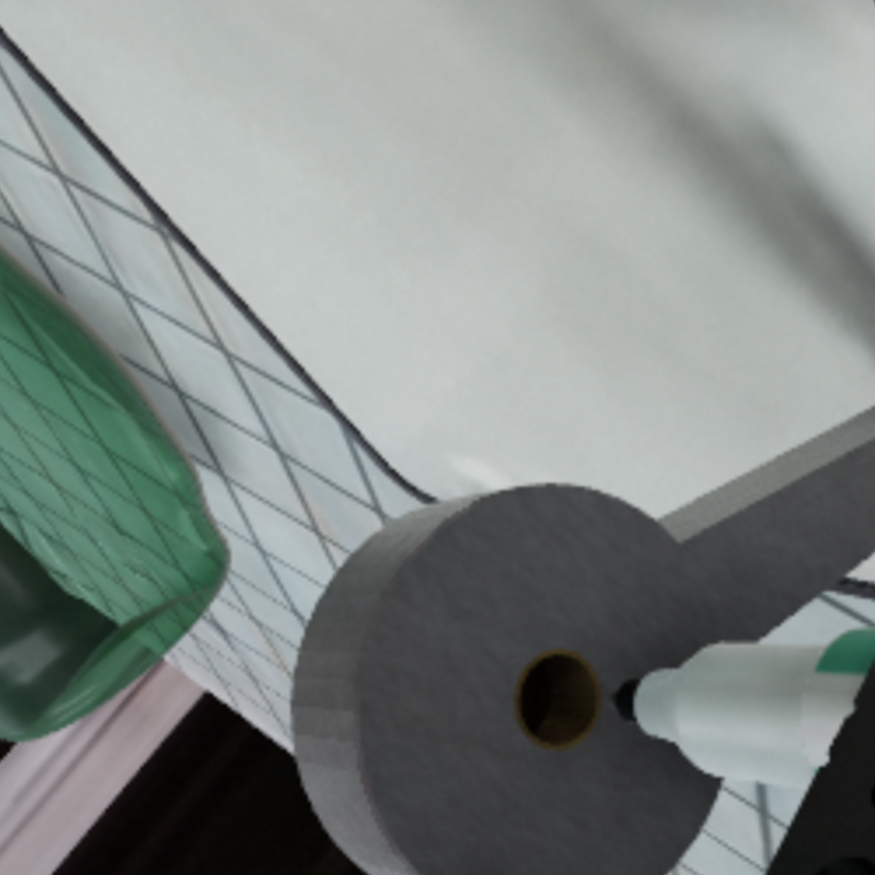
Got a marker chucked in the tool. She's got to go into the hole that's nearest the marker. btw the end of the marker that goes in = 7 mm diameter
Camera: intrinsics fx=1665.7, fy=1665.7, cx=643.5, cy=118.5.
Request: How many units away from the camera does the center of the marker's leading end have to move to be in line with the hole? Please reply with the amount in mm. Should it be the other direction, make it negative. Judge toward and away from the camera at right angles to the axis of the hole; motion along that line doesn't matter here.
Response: -5.5
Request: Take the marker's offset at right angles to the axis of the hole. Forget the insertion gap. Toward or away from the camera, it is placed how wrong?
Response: Too far away from the camera
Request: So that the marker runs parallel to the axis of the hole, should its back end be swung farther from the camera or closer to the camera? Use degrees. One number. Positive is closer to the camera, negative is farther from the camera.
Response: 11
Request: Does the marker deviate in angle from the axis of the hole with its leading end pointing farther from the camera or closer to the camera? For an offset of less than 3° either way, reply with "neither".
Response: closer
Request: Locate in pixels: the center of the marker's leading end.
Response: x=615, y=699
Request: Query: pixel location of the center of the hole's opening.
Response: x=558, y=699
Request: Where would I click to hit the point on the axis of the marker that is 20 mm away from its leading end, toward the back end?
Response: x=747, y=710
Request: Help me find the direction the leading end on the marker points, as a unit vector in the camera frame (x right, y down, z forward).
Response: [-0.63, 0.21, 0.75]
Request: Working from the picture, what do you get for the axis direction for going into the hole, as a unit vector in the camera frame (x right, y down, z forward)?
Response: [-0.48, 0.26, 0.84]
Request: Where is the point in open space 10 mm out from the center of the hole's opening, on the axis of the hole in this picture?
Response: x=603, y=702
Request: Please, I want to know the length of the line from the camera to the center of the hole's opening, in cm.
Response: 17.9 cm
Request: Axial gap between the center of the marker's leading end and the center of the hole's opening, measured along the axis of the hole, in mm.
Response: 1.8 mm
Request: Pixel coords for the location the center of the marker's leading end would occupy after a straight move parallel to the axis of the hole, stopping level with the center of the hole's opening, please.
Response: x=607, y=699
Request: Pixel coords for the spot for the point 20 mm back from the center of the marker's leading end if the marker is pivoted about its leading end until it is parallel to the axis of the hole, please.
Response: x=715, y=706
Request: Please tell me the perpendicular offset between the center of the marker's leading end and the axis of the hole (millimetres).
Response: 5.5
